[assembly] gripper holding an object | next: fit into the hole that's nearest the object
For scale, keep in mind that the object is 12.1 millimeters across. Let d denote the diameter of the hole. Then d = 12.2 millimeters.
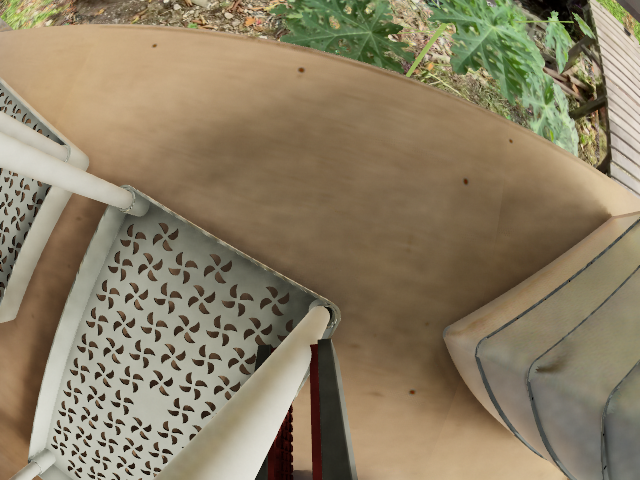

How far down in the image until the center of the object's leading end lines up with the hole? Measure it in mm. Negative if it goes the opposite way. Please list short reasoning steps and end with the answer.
Leading end at [319, 316], hole at [324, 316]
Gap along the axis ≈ 9.6 mm
Pushed straight in, it lands at [317, 313]
Its miss has a component of 3.1 px up in the image
Scale that way ≈ 1.63 px/mm
Offset = 3.1 / 1.63 = 1.9 mm
Answer: 1.9

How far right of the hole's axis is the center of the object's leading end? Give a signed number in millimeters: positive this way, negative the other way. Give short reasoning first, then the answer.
Leading end at [319, 316], hole at [324, 316]
Gap along the axis ≈ 9.6 mm
Pushed straight in, it lands at [317, 313]
Its miss has a component of 6.4 px left
Scale that way ≈ 1.66 px/mm
Offset = 6.4 / 1.66 = 3.9 mm
Answer: -3.9

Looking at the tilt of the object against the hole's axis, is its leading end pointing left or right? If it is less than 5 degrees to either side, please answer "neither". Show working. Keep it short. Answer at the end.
Leading end at [319, 316]
50 mm back along its center line: [305, 337]
If it were straight, that would be at [329, 336]
The difference has a component of 23.7 px left
At about 2.37 px/mm, that's 23.7 / 2.37 = 10.0 mm
Its rear end leans asin(10.0 / 50) = 12° that way, so its leading end points right
Answer: Right

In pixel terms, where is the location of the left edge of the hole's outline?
[313, 316]

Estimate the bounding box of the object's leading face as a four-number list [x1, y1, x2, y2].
[308, 305, 329, 326]

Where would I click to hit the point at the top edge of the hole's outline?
[324, 306]

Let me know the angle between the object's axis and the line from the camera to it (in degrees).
12 degrees

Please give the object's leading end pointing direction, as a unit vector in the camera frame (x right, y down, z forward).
[0.11, 0.05, 0.99]
